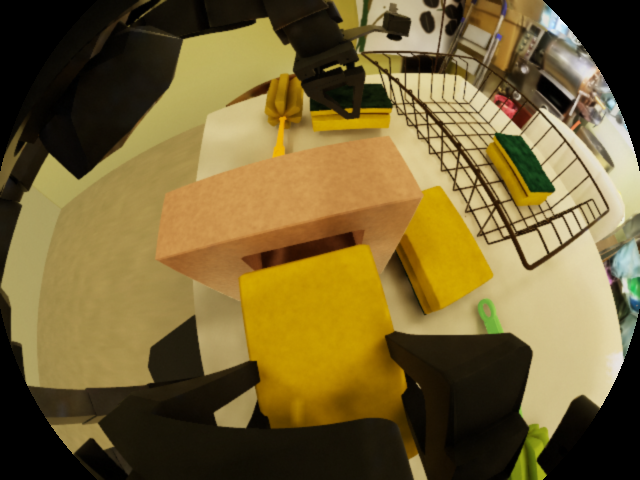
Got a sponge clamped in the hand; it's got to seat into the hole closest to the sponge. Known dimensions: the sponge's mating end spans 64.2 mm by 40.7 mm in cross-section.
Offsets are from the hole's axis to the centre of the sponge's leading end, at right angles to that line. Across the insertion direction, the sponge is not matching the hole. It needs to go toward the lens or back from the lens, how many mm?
Back from the lens, 6.0 mm.
